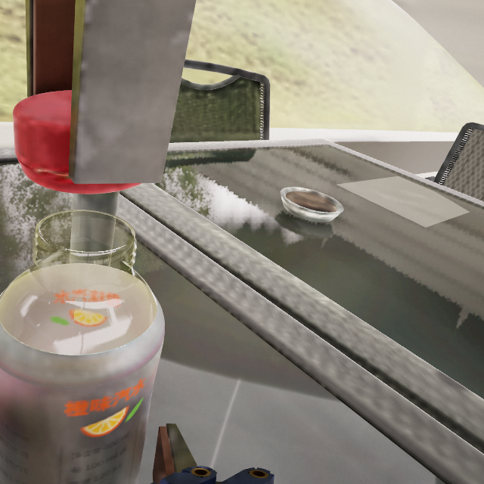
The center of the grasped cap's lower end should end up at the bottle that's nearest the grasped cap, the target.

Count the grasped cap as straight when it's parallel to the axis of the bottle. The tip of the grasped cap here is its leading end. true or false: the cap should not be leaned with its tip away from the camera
true
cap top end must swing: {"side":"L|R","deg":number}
{"side":"R","deg":8}
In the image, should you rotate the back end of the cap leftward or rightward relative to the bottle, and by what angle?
Rightward, 8°
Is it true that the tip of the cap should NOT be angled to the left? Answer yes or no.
no
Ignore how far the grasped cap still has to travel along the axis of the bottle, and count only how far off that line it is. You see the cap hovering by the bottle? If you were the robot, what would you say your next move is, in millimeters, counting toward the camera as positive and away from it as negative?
-1 mm
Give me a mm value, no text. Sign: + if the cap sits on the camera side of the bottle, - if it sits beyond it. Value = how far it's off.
1
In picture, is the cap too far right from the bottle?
Yes
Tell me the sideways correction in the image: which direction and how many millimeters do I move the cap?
Left, 1 mm
